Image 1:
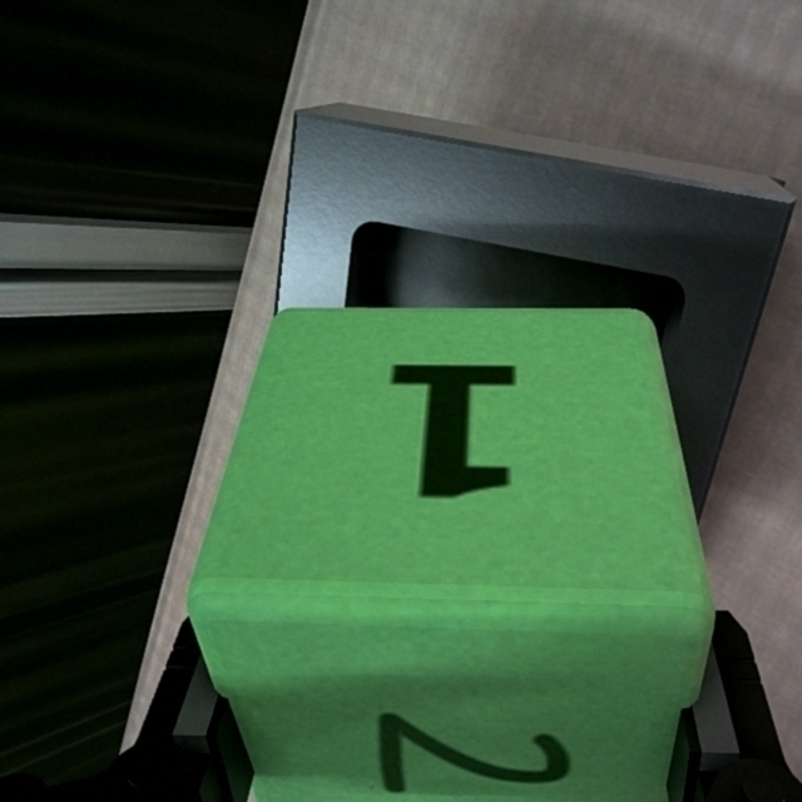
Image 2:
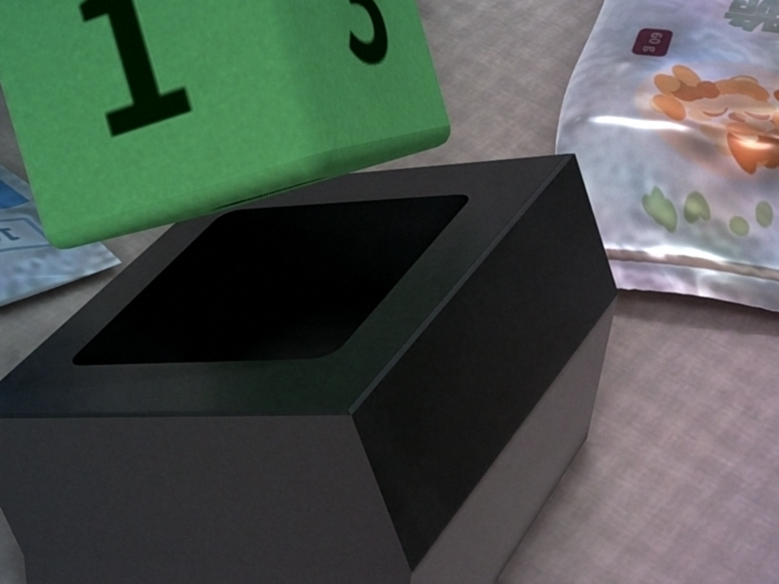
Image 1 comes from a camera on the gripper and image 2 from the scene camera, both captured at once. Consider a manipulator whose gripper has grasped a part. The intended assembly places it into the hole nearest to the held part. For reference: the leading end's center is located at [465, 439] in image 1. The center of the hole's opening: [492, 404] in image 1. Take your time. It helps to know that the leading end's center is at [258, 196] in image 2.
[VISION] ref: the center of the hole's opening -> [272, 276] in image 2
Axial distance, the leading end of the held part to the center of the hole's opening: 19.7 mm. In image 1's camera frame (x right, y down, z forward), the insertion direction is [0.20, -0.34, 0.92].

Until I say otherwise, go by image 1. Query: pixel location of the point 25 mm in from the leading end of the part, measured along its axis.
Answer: [462, 528]

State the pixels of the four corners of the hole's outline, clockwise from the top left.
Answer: [355, 217], [699, 282], [619, 576], [317, 506]

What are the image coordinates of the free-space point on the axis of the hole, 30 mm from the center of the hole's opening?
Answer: [476, 454]

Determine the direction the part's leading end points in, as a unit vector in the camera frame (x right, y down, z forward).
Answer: [0.08, -0.65, 0.75]

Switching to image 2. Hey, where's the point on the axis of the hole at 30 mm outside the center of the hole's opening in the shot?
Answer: [227, 160]

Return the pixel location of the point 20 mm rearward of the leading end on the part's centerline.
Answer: [234, 110]

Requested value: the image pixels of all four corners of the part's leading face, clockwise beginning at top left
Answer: [41, 256], [321, 173], [462, 139], [207, 215]

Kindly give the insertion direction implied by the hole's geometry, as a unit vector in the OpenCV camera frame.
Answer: [0.31, 0.86, 0.40]

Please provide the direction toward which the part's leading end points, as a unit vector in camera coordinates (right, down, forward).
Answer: [0.27, 0.96, 0.04]

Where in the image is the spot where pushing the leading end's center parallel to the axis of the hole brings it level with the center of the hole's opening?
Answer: [288, 272]

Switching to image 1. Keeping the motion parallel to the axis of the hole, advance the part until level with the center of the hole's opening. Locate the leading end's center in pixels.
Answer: [477, 407]

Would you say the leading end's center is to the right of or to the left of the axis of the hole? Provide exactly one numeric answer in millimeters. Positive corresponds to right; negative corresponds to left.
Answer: -3.1

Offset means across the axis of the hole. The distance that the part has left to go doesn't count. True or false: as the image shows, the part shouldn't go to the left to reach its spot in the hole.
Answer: True

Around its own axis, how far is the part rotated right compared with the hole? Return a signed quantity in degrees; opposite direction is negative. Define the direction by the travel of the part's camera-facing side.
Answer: -8.5

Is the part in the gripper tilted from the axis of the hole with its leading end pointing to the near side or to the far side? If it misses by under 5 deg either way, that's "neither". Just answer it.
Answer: Near side

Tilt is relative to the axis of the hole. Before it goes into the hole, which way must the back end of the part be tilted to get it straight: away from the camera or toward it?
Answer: The back end must be tilted 18.4° toward the camera.

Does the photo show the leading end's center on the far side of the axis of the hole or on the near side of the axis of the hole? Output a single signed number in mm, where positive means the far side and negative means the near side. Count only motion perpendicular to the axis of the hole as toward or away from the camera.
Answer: 2.0

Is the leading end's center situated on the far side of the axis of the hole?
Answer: Yes

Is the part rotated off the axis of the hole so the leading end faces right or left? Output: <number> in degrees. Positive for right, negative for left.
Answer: -11.9

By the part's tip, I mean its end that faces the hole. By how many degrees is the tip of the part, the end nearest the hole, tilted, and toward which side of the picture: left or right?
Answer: 11.9° to the left

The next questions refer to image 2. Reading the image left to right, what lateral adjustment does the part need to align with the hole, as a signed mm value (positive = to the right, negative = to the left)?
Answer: -3.6 mm

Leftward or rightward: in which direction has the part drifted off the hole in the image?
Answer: Rightward
